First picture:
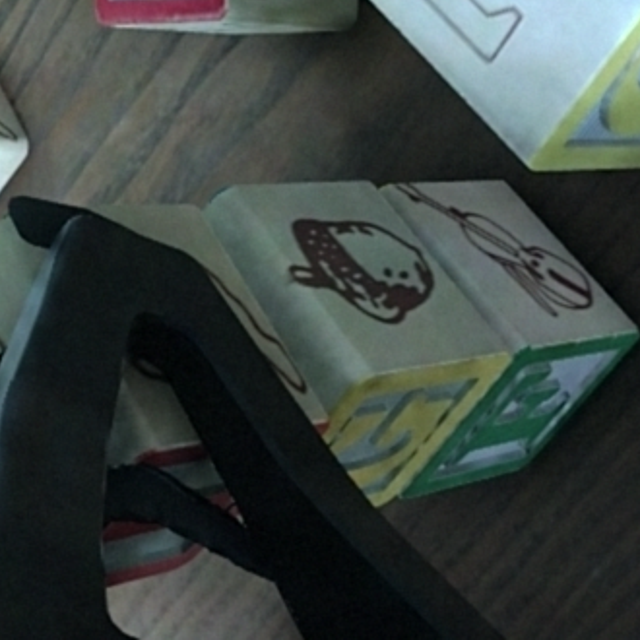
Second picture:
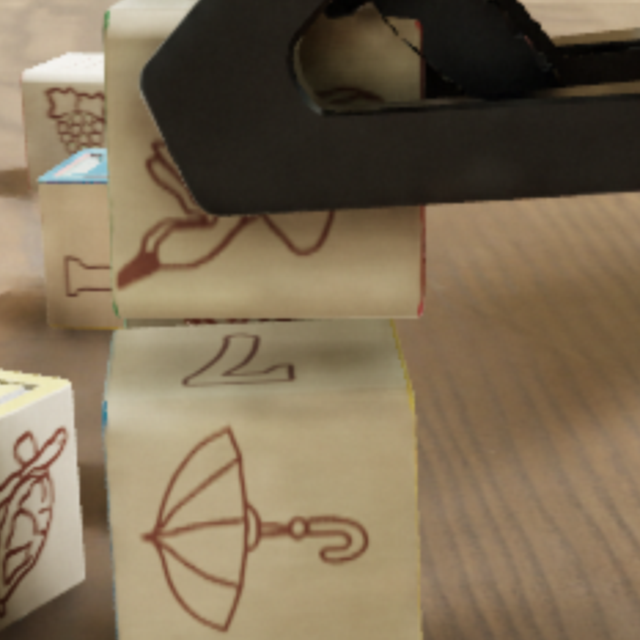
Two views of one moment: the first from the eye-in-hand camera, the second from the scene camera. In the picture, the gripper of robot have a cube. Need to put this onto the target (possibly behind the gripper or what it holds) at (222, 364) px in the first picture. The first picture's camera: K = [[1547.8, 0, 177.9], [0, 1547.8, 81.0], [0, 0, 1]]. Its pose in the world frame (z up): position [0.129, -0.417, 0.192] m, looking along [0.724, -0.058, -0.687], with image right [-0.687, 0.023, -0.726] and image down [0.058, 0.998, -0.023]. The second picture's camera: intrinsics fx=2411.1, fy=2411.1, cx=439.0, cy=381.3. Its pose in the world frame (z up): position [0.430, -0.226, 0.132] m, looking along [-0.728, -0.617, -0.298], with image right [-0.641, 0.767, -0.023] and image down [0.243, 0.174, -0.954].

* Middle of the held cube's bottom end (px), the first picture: x=195, y=385
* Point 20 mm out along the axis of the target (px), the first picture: x=94, y=382
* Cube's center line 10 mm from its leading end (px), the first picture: x=134, y=393
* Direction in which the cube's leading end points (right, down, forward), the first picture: [0.68, 0.05, 0.73]
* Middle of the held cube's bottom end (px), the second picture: x=277, y=292
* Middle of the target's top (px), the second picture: x=255, y=356
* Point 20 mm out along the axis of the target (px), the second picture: x=246, y=165
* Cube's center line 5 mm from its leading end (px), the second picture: x=277, y=244
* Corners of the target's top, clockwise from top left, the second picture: x=111, y=324, x=394, y=311, x=416, y=391, x=99, y=407
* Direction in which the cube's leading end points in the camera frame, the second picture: [0.00, 0.97, 0.24]
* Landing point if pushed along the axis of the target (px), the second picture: x=280, y=354
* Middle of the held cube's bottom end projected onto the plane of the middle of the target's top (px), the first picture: x=235, y=379
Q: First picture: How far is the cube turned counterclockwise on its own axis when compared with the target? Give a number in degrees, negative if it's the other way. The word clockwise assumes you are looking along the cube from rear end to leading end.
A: -5
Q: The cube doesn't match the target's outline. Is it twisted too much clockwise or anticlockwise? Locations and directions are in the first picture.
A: clockwise
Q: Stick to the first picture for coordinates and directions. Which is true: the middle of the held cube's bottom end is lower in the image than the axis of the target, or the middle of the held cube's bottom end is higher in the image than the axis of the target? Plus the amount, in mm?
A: Lower, 1.9 mm
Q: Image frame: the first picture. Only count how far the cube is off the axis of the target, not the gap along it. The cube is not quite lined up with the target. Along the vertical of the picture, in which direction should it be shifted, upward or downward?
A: Upward
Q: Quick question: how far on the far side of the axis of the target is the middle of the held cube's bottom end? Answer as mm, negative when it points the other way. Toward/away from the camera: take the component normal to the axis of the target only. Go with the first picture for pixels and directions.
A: -1.7
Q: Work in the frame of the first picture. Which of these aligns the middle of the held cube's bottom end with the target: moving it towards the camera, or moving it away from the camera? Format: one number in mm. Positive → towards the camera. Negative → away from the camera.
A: -1.7
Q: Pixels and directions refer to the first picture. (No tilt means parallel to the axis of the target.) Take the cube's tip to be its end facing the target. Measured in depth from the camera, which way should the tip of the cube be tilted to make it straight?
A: Toward the camera
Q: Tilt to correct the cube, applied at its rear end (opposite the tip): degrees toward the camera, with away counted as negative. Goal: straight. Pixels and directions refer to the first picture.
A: -4°
